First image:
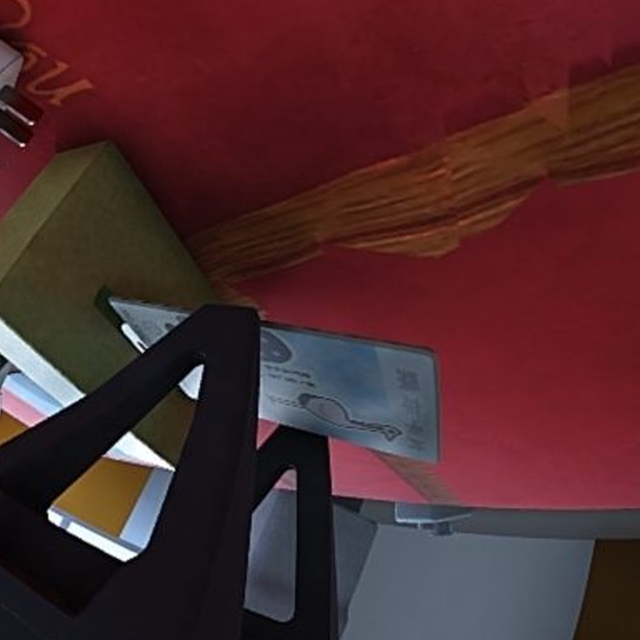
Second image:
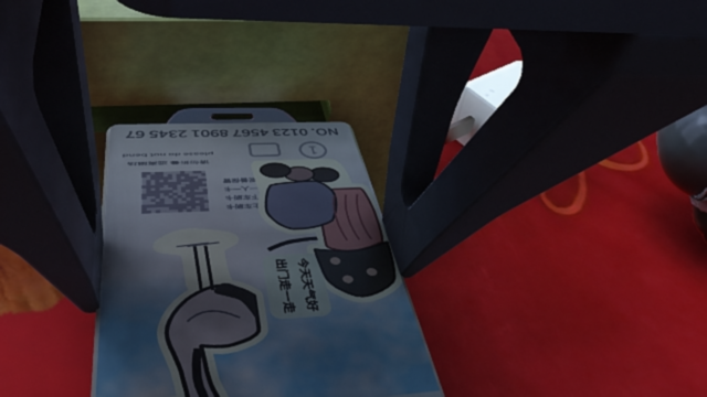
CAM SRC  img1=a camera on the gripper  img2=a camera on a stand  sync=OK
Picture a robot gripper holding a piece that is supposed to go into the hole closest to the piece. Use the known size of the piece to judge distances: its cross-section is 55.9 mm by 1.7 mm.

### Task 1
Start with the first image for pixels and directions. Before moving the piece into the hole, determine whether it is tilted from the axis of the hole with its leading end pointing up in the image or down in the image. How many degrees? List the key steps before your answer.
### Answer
Leading end at (138, 347)
50 mm back along its center line: (271, 380)
If it were straight, that would be at (275, 367)
The difference has a component of 12.7 px down in the image
At about 3.73 px/mm, that's 12.7 / 3.73 = 3.4 mm
Its back end leans asin(3.4 / 50) = 4° that way, so its leading end points up in the image
=> 4° up
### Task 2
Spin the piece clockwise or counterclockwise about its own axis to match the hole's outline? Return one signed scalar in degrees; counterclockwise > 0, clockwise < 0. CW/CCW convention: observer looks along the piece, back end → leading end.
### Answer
1
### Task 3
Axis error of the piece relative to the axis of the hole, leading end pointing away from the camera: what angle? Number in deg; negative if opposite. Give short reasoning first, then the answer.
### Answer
Leading end at (138, 347)
50 mm back along its center line: (271, 380)
If it were straight, that would be at (275, 367)
The difference has a component of 1.3 px closer to the camera
At about 1.66 px/mm, that's 1.3 / 1.66 = 0.8 mm
Its back end leans asin(0.8 / 50) = 1° that way, so its leading end points farther from the camera
=> 1
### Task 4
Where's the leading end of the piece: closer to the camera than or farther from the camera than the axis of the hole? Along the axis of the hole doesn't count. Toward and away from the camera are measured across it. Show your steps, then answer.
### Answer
The first image: leading end at (138, 347), hole at (149, 349)
The second image: leading end at (230, 108), hole at (205, 116)
Let g be the gap along the axis, d the offset away from the first image's camera, and s the offset downward in the first image
s ≈ -0.2 mm
In the first image it looks -3.4 mm out along the axis: 0.75 g + 0.66 d = -3.4
In the second image it looks 6.1 mm across the axis (right is positive): -0.92 d - 0.39 s = 6.1
Solving: g = 1.2 mm, d = -6.5 mm
=> closer
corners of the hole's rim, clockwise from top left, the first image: (103, 282), (193, 386), (185, 403), (91, 302)
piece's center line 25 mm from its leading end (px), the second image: (240, 175)
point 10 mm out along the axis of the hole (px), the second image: (209, 143)
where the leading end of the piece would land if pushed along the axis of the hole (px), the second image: (230, 106)
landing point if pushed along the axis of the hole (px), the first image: (136, 347)
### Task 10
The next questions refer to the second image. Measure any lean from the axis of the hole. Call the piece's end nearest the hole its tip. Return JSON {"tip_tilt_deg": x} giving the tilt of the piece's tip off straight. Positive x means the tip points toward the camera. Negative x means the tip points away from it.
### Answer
{"tip_tilt_deg": -4}
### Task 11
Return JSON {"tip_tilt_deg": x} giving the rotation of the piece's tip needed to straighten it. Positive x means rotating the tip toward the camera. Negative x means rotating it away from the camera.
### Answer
{"tip_tilt_deg": 4}
